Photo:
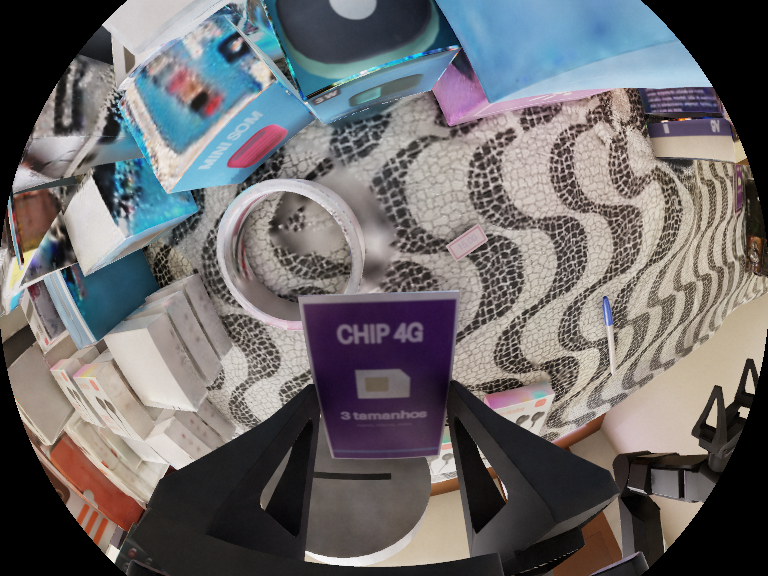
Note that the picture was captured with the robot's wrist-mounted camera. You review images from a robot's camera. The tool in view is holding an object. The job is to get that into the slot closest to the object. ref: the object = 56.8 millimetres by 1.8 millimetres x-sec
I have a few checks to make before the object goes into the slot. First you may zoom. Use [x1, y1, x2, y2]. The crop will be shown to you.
[190, 230, 530, 570]
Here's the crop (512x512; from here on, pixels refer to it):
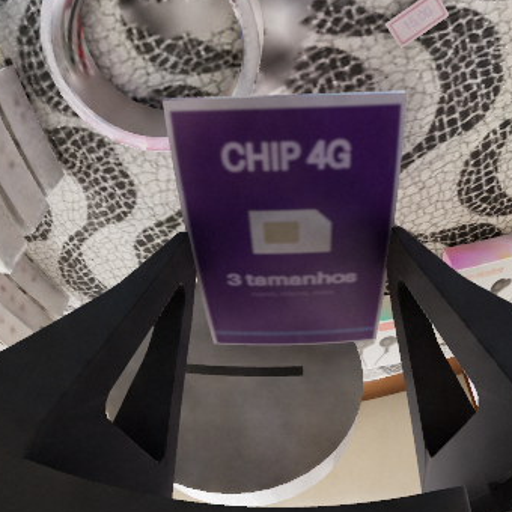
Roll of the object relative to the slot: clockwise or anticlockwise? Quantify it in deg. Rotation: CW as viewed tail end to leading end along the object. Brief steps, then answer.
Across its leading end, its midline runs from (215, 341) to (374, 337)
Matched to the slot, that would run from (214, 342) to (374, 337)
So it's rolled about 0°
Answer: 0°
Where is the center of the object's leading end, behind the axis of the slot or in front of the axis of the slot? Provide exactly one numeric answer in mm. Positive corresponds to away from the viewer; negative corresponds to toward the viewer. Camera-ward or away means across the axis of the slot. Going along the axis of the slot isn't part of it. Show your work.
Leading end at (294, 342), slot at (228, 371)
Gap along the axis ≈ 26.6 mm
Pushed straight in, it lands at (296, 374)
Its miss has a component of 14.7 px toward the viewer
Scale that way ≈ 2.07 px/mm
Offset = 14.7 / 2.07 = 7.1 mm
Answer: -7.1
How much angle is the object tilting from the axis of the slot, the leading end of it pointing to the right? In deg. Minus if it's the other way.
-1
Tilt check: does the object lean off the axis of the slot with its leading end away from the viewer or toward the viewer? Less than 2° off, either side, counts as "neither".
toward
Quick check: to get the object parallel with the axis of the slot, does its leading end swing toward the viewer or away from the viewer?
away
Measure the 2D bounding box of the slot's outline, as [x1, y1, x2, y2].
[157, 361, 303, 375]
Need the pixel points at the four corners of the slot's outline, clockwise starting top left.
(159, 361), (302, 366), (303, 375), (157, 370)
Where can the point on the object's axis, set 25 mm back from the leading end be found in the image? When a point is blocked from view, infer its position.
(292, 298)
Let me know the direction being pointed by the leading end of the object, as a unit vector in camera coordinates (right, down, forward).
[0.03, 0.95, 0.31]
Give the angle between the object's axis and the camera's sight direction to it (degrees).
35
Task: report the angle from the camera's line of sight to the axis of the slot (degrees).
28
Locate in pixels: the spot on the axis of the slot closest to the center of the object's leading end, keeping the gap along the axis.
(217, 338)
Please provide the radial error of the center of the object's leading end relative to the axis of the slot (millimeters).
27.3
